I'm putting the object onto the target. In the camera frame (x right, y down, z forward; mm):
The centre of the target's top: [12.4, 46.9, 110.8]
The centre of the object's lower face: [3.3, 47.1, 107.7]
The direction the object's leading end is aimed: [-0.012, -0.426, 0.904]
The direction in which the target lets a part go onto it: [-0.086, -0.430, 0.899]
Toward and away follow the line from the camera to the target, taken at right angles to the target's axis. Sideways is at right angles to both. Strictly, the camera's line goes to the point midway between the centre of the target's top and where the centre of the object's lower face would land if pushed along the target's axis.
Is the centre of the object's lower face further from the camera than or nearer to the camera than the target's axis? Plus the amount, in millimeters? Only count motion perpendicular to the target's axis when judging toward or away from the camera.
Nearer, 2.7 mm
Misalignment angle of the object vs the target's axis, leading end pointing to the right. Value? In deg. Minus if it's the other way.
+4
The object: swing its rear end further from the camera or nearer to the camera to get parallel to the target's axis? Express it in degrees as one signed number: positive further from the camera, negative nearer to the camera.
+1
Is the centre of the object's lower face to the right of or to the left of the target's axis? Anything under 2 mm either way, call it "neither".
Left
